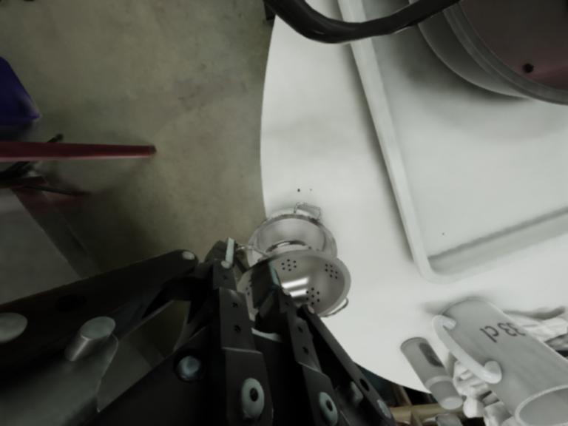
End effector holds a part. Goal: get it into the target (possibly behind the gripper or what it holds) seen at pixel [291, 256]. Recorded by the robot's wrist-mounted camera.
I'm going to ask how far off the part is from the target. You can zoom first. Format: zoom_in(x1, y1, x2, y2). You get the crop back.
zoom_in(230, 170, 380, 320)
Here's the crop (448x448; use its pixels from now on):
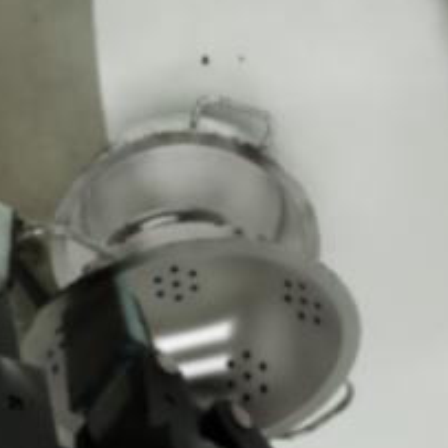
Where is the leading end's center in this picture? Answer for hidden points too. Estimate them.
[173, 269]
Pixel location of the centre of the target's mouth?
[184, 256]
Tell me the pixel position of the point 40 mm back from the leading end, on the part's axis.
[193, 370]
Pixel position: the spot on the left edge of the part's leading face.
[94, 278]
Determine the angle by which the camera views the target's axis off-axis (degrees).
34°
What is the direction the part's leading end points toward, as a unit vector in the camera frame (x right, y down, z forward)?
[-0.12, -0.49, 0.87]
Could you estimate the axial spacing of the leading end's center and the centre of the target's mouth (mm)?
8 mm
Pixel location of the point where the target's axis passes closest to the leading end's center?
[184, 268]
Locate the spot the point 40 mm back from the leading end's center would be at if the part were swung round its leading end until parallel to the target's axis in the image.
[174, 355]
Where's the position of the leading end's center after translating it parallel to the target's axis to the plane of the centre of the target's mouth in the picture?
[173, 256]
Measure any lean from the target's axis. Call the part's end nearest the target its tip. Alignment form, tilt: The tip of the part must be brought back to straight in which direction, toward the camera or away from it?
The tip must be brought back 10° away from the camera.
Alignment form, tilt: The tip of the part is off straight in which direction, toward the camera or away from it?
The tip is off straight by 10° toward the camera.
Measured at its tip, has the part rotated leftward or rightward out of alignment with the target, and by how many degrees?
Leftward, 8°
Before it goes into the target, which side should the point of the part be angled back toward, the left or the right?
It should be angled back toward the right.
